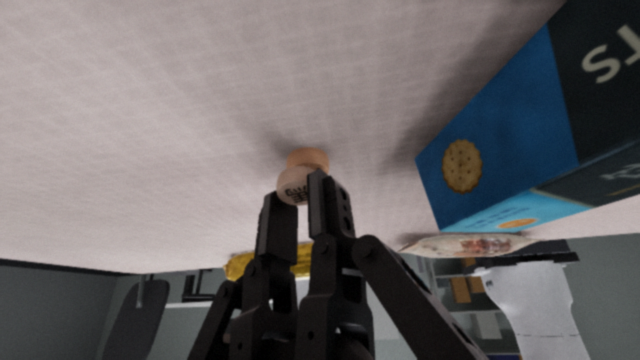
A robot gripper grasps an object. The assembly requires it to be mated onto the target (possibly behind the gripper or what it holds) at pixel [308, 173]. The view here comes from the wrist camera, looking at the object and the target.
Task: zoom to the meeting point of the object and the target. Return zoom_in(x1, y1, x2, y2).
zoom_in(240, 120, 340, 220)
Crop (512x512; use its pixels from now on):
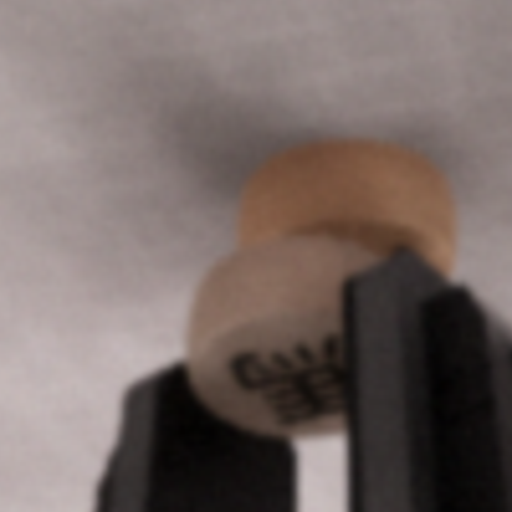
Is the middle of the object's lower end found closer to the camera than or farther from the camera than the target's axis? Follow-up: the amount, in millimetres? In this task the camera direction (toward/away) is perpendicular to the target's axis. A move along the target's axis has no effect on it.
0.6 mm closer
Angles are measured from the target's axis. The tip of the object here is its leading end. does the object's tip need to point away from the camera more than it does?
no
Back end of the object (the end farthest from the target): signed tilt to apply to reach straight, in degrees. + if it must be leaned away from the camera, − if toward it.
12°
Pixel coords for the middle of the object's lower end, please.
(303, 303)
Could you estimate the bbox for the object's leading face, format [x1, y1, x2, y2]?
[192, 231, 413, 367]
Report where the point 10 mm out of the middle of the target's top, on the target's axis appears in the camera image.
(350, 352)
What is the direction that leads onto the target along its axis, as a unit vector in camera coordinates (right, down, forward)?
[-0.04, -0.90, 0.44]
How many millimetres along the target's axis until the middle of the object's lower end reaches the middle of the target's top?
4.2 mm
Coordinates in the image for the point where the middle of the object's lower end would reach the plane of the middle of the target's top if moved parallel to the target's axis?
(303, 270)
